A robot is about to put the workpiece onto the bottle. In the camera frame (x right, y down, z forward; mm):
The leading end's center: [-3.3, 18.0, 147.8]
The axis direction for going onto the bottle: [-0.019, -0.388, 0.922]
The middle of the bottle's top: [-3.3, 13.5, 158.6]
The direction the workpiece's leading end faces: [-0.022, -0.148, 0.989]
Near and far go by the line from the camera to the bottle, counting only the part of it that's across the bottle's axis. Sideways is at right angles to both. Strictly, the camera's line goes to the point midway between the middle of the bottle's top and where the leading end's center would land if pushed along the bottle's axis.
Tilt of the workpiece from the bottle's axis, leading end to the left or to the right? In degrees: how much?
0 degrees
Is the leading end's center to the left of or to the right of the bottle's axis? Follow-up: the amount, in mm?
0.2 mm left
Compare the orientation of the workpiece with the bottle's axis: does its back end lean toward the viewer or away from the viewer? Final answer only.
Toward
